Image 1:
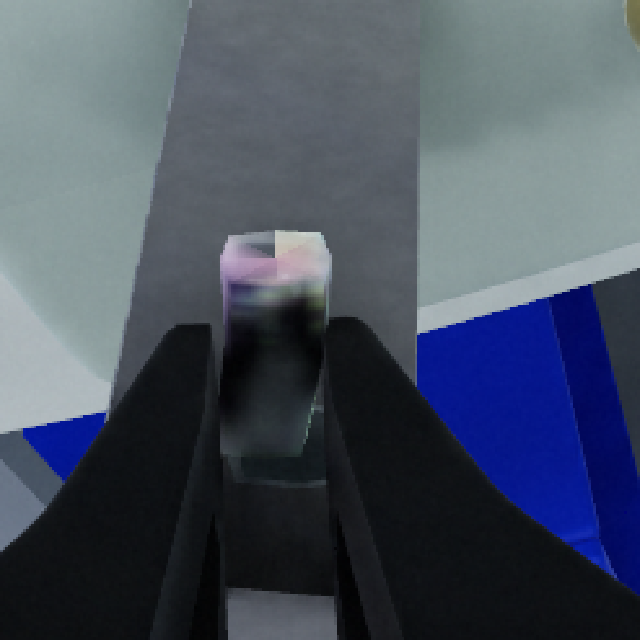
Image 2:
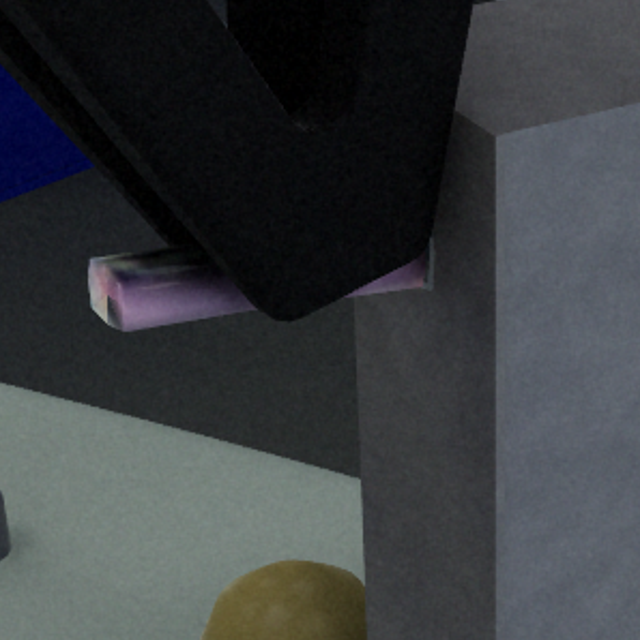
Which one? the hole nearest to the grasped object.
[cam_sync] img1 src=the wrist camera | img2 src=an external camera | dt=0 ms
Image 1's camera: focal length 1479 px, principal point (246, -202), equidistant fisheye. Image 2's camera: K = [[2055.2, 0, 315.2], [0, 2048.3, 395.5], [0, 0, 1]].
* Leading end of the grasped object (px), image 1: (261, 435)
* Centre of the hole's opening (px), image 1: (300, 445)
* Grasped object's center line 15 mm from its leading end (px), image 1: (269, 340)
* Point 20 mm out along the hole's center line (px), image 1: (319, 295)
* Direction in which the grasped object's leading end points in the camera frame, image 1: [-0.03, 0.80, 0.60]
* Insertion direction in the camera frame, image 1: [-0.04, 0.86, 0.51]
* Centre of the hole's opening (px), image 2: (399, 233)
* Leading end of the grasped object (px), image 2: (407, 251)
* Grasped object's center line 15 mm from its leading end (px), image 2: (238, 276)
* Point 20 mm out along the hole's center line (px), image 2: (174, 288)
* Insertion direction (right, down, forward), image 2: [0.90, -0.24, 0.35]
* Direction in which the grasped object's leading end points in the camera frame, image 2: [0.90, -0.16, 0.40]
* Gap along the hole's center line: 0.9 mm
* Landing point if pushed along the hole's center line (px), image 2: (418, 249)
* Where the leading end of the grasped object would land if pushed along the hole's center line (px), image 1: (260, 441)
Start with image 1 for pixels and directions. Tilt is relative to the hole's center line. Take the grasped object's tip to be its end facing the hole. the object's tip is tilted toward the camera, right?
no
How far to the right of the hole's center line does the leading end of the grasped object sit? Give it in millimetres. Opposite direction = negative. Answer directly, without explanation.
-3.3
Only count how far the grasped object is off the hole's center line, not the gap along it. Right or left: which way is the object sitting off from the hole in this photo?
left
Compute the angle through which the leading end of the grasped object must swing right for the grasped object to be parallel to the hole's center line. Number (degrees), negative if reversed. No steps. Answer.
0
